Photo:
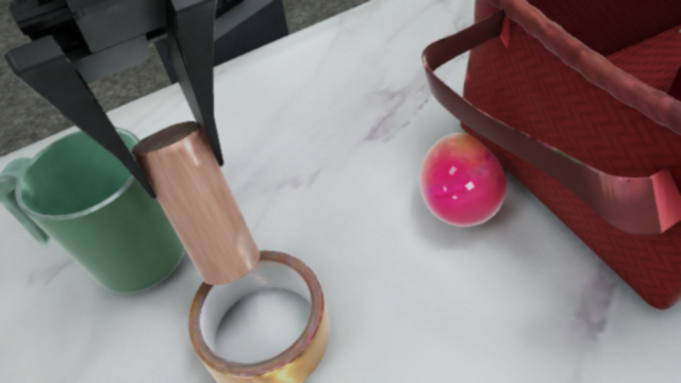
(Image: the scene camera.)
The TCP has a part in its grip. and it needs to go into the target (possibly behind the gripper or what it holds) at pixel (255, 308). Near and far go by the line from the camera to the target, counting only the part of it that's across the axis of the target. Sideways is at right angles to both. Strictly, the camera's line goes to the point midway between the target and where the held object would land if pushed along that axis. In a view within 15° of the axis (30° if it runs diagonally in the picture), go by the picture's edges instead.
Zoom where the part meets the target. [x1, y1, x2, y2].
[40, 23, 400, 383]
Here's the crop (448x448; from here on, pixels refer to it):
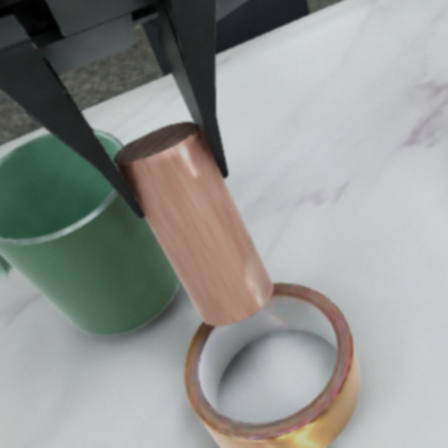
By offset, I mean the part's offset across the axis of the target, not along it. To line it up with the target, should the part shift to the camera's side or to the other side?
the camera's side
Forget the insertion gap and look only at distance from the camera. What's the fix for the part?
Move it toward the camera.
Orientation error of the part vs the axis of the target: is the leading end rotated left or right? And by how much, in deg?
right, 1°
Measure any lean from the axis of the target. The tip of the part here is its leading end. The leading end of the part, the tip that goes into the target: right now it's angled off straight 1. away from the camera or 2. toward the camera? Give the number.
2
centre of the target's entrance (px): (267, 354)
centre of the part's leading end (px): (237, 300)
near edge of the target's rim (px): (296, 413)
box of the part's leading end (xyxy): [200, 276, 274, 327]
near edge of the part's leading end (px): (246, 319)
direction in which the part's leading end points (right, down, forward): [0.28, 0.84, 0.46]
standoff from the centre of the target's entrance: 15.6 mm
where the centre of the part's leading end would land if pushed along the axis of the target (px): (244, 315)
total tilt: 22°
